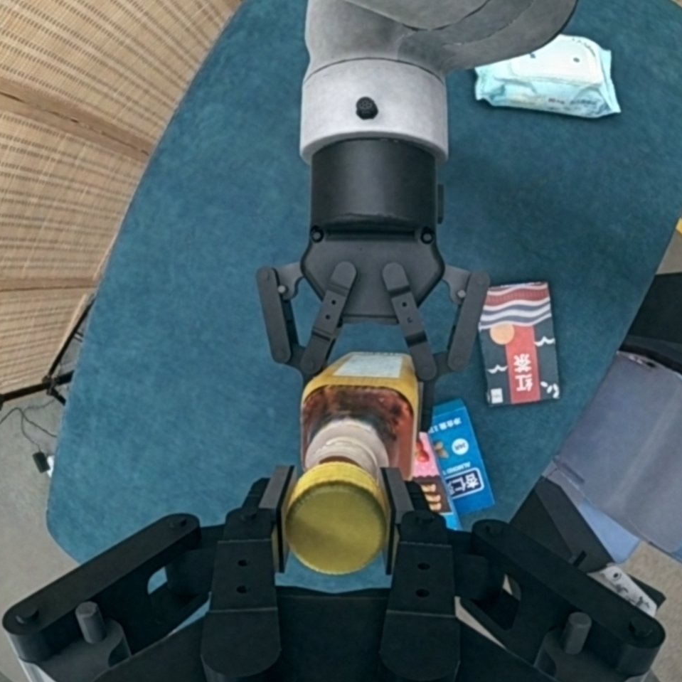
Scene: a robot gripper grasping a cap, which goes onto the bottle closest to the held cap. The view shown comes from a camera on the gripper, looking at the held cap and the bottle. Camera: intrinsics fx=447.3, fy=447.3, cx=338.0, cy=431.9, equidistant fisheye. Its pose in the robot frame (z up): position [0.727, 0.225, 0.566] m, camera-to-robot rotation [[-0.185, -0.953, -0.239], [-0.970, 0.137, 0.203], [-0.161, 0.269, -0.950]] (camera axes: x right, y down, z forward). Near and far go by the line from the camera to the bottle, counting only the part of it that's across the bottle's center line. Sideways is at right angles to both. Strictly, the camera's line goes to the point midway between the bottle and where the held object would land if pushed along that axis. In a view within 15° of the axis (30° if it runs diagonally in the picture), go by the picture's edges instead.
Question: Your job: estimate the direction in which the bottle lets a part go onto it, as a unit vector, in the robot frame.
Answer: [0.00, 0.00, -1.00]

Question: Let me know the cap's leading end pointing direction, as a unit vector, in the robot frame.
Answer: [-0.01, 0.16, -0.99]

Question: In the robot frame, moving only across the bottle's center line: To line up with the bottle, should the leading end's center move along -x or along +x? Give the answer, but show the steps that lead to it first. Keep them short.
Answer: Move right ≈ -2.2 mm, along [-0.52, -0.86, 0.00]
Move to the far side ≈ -1.6 mm, along [-0.86, 0.52, 0.00]
x: -2.2 × -0.52 + -1.6 × -0.86 = 2.5 mm
Answer: +x

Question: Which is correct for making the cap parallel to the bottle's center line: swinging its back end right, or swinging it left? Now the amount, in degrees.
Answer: 7 deg left

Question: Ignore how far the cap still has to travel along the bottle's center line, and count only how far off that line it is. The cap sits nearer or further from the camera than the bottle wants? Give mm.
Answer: Further, 1.6 mm.

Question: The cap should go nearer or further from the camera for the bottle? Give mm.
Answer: Nearer, 1.6 mm.

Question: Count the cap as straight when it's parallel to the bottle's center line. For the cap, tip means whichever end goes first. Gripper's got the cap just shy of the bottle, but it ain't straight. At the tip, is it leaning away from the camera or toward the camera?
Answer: Away

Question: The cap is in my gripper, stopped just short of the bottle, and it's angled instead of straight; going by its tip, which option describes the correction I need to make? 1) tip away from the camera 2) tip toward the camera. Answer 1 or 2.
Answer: 2

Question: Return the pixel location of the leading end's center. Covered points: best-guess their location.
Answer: [336, 504]

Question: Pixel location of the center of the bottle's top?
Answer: [338, 483]

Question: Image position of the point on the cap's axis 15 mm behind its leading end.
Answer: [336, 523]

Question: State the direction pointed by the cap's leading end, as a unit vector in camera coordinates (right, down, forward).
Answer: [0.01, -0.23, 0.97]

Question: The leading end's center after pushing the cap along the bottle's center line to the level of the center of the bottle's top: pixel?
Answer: [342, 489]
